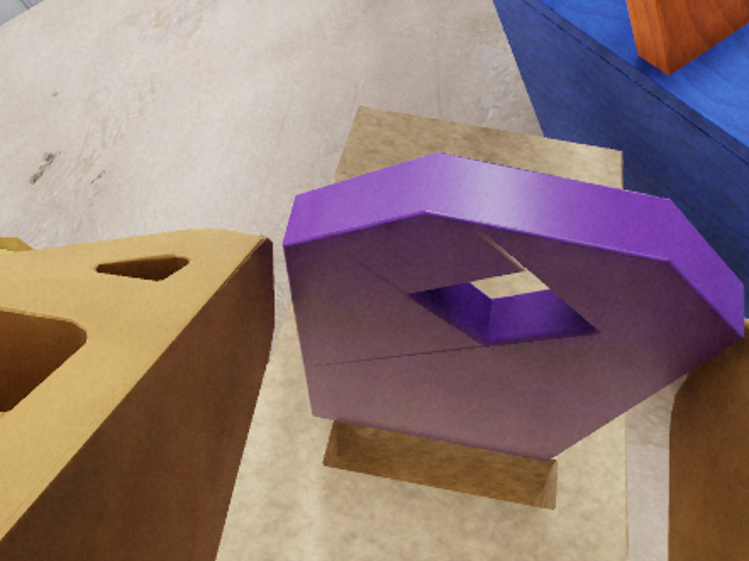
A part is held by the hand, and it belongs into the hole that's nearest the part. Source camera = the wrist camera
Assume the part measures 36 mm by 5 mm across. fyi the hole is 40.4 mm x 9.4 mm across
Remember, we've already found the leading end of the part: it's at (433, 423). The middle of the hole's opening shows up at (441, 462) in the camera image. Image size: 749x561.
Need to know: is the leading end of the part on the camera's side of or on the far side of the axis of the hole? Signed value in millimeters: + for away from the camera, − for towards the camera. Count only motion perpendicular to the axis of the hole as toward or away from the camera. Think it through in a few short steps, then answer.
Leading end at (433, 423), hole at (441, 462)
Gap along the axis ≈ 18.7 mm
Pushed straight in, it lands at (422, 473)
Its miss has a component of 15.7 px towards the camera
Scale that way ≈ 5.36 px/mm
Offset = 15.7 / 5.36 = 2.9 mm
Answer: -2.9

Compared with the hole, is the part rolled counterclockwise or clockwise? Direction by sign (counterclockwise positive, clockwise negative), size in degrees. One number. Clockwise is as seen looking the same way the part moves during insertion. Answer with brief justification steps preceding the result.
Across its leading end, its midline runs from (314, 400) to (550, 445)
Matched to the hole, that would run from (315, 398) to (550, 448)
So it's rolled about 1° counterclockwise
Answer: 1

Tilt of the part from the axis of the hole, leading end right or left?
Left

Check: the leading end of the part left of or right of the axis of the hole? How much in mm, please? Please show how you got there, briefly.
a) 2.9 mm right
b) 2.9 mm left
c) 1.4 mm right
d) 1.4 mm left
Leading end at (433, 423), hole at (441, 462)
Gap along the axis ≈ 18.7 mm
Pushed straight in, it lands at (422, 473)
Its miss has a component of 16.7 px left
Scale that way ≈ 5.81 px/mm
Offset = 16.7 / 5.81 = 2.9 mm
Answer: b

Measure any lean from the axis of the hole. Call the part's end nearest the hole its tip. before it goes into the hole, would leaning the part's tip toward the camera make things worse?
no

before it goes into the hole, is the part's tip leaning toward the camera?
no

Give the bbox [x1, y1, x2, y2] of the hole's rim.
[321, 417, 558, 510]

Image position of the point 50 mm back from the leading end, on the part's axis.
(507, 286)

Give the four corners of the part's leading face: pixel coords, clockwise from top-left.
(318, 384), (552, 429), (548, 462), (311, 416)

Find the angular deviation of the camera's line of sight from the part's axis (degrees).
15°

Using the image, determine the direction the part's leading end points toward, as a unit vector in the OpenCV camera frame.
[-0.10, 0.36, 0.93]

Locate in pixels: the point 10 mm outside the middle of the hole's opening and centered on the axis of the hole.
(448, 436)

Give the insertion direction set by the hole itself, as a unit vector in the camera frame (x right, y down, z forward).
[-0.08, 0.58, 0.81]

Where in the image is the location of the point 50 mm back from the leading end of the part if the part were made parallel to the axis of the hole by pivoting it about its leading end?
(489, 168)

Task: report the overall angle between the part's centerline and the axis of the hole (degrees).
14°
